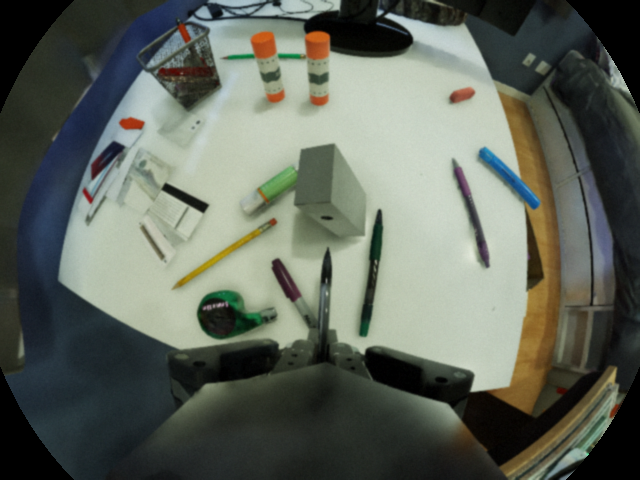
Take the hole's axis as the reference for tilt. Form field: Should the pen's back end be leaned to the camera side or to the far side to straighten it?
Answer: The back end should be leaned 8° to the far side.

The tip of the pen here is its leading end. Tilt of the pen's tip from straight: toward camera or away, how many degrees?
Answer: Away, 8°

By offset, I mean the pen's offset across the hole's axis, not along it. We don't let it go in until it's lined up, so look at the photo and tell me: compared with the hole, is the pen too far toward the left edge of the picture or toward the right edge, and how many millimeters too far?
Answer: Toward the right edge, 2.6 mm
